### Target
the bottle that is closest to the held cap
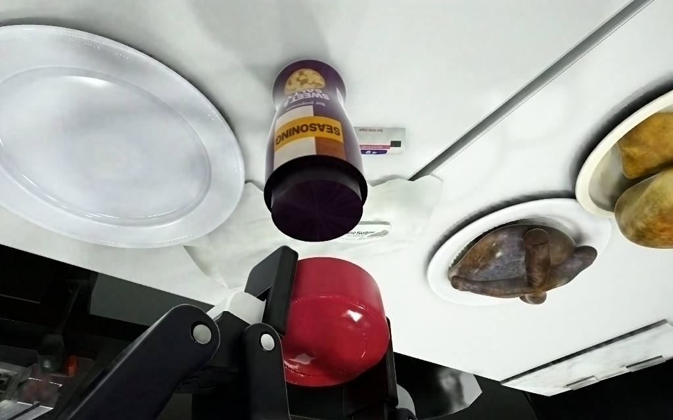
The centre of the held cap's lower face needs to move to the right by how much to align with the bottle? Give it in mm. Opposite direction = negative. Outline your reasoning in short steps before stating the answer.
Leading end at [319, 304], bottle at [317, 213]
Gap along the axis ≈ 41.2 mm
Pushed straight on, it lands at [315, 226]
Its miss has a component of 3.4 px to the left
Scale that way ≈ 2.14 px/mm
Offset = 3.4 / 2.14 = 1.6 mm
Answer: 1.6
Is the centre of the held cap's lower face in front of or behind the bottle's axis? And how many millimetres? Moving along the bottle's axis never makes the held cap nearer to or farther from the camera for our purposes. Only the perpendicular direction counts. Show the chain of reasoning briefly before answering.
Leading end at [319, 304], bottle at [317, 213]
Gap along the axis ≈ 41.2 mm
Pushed straight on, it lands at [315, 226]
Its miss has a component of 13.0 px away from the viewer
Scale that way ≈ 1.41 px/mm
Offset = 13.0 / 1.41 = 9.2 mm
Answer: Behind, 9.2 mm
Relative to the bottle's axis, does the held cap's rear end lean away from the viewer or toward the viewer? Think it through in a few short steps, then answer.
If it were straight, the held cap would be seen about 61° from end-on
It's seen about 46° from end-on
Its rear end leans 61 - 46 = 15° toward the viewer, so its leading end points away from the viewer
Answer: Toward
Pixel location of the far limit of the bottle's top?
[319, 242]
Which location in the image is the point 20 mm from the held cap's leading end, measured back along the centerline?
[321, 346]
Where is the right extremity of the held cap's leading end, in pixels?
[380, 300]
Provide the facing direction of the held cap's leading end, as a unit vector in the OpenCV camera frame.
[-0.07, -0.52, 0.85]
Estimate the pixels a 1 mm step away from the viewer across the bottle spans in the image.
1.5
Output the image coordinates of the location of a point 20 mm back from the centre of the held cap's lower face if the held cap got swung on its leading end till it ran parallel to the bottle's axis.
[322, 354]
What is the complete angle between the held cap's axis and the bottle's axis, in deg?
16 degrees
